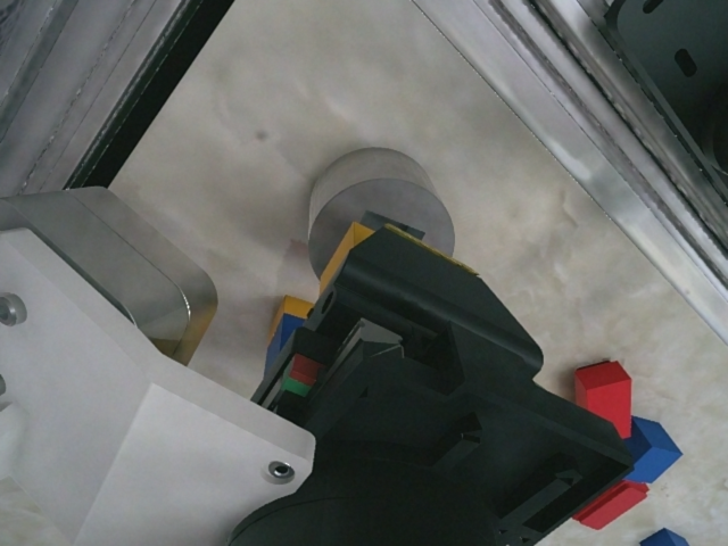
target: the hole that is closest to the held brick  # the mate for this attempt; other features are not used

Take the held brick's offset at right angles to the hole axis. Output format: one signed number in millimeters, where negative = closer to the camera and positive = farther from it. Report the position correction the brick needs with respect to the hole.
8
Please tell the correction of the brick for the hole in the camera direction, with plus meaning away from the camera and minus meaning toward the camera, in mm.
+8 mm
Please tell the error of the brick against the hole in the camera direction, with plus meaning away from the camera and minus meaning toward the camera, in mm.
-8 mm
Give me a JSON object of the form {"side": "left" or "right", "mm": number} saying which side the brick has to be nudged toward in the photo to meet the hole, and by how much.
{"side": "right", "mm": 8}
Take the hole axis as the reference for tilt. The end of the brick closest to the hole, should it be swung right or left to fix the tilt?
It should be swung left.
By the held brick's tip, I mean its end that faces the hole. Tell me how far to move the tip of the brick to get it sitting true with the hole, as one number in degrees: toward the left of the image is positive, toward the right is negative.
3°
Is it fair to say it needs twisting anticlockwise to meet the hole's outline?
Yes
